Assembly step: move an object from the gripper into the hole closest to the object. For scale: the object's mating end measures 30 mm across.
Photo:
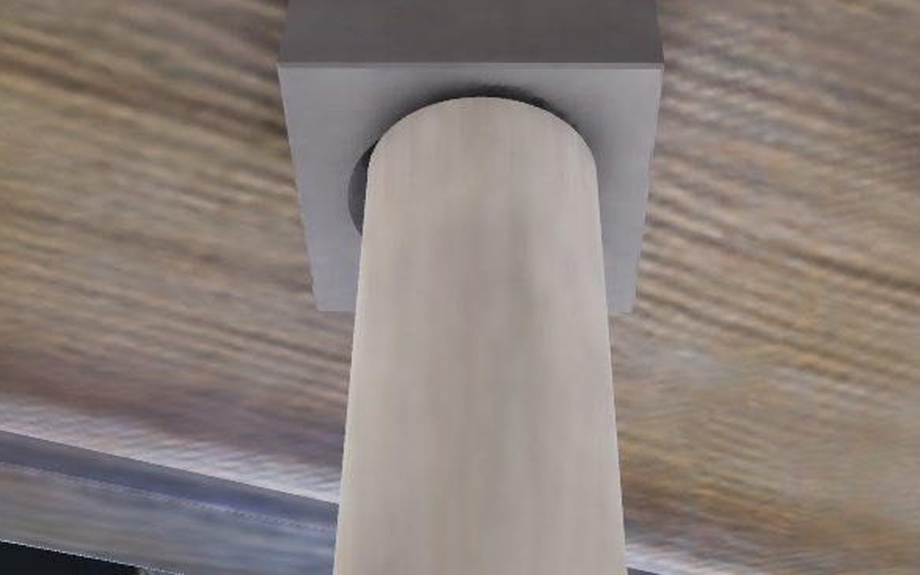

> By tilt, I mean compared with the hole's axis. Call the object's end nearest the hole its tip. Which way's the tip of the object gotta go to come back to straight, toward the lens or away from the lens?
Away
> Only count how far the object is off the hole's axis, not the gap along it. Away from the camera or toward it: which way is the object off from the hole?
toward
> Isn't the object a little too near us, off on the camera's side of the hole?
Yes
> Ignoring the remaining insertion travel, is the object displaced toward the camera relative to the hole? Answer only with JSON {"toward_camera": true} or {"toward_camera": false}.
{"toward_camera": true}
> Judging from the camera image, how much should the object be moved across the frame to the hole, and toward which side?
3 mm toward the left
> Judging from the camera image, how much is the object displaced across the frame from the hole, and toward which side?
3 mm toward the right
